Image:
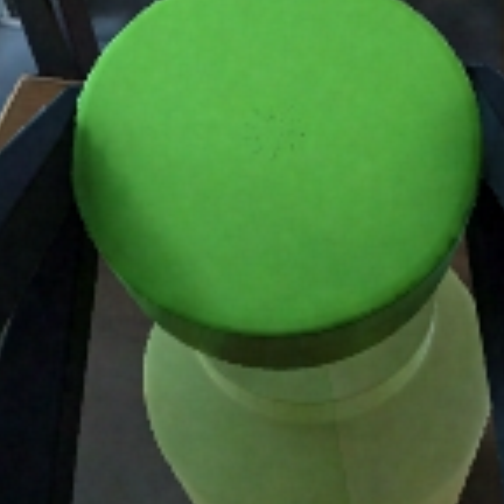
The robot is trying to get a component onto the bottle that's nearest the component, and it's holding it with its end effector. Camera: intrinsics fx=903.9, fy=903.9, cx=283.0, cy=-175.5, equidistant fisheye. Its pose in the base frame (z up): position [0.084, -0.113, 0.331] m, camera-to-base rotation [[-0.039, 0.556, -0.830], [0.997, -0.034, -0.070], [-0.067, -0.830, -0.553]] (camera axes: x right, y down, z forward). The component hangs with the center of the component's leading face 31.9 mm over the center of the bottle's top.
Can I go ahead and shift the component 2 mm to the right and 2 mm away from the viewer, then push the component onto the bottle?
Not yet. Swing the component's top 12° away from the viewer, pivoting on its lower end. Then make that move, and guide it straight on.
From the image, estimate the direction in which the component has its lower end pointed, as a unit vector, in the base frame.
[-0.20, -0.03, -0.98]
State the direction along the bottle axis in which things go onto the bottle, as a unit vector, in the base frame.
[0.00, 0.00, -1.00]
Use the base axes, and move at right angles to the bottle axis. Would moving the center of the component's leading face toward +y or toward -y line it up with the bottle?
+y
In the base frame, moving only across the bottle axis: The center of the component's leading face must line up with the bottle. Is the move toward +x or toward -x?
-x
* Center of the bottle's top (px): (309, 288)
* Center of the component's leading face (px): (282, 198)
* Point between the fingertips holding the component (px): (277, 114)
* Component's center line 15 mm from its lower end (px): (277, 154)
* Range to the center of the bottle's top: 15.3 cm
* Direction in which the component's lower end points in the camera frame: [0.04, 0.70, 0.71]
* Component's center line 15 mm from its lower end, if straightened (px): (273, 133)
